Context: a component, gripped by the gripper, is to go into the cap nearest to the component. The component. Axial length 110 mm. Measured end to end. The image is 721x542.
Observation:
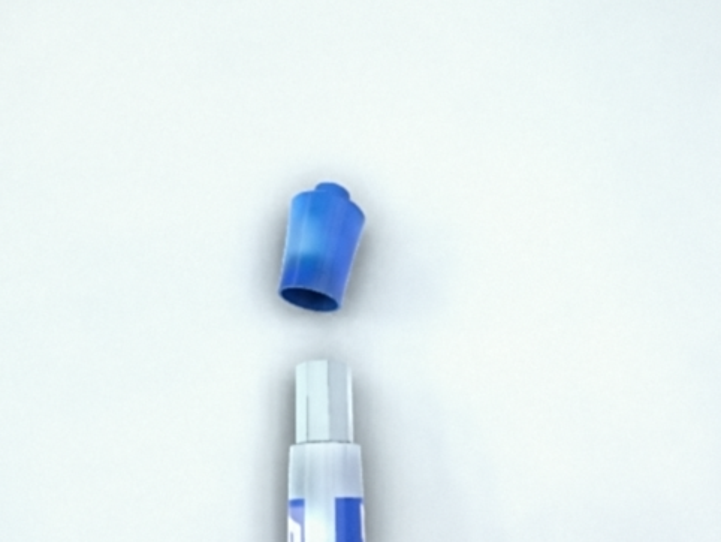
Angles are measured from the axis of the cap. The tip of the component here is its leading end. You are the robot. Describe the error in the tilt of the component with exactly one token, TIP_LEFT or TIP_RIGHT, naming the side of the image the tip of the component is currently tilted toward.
TIP_LEFT
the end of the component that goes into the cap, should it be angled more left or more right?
right
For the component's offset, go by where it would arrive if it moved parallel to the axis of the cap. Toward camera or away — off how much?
3 mm toward the camera.
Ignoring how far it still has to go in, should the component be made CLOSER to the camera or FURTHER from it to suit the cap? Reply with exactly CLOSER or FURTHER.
FURTHER
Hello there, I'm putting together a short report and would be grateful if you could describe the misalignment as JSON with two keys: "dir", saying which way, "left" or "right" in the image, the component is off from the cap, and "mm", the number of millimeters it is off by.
{"dir": "right", "mm": 7}
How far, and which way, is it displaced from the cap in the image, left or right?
7 mm right
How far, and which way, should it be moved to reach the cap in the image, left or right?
7 mm left
